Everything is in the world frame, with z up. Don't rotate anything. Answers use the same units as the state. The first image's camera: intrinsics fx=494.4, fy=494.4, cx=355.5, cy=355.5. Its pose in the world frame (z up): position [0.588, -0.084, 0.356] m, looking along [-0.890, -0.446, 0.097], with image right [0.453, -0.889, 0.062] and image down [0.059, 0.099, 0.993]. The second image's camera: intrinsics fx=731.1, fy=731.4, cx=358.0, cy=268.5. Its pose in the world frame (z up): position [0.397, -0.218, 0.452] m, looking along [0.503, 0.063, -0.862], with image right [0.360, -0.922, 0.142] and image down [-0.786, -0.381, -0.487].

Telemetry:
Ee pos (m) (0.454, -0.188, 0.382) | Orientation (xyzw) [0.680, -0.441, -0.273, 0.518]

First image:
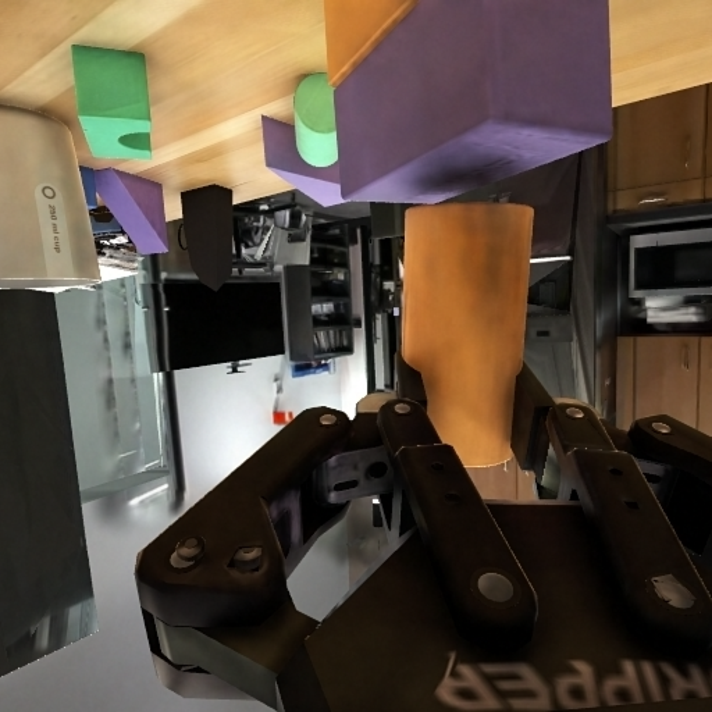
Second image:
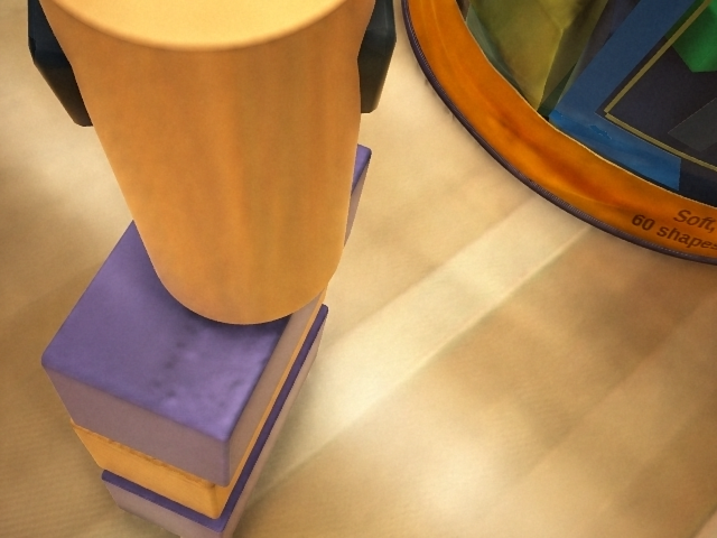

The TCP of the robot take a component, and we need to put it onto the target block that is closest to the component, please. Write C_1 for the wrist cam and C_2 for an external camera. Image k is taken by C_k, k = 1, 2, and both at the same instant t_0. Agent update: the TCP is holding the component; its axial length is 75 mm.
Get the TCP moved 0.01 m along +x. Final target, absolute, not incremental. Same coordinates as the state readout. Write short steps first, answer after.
Now at (0.454, -0.188, 0.382)
Move by (0.010, 0.000, 0.000)
x: 0.454 + 0.010 = 0.464
y: -0.188 + 0.000 = -0.188
z: 0.382 + 0.000 = 0.382
So: (0.464, -0.188, 0.382)
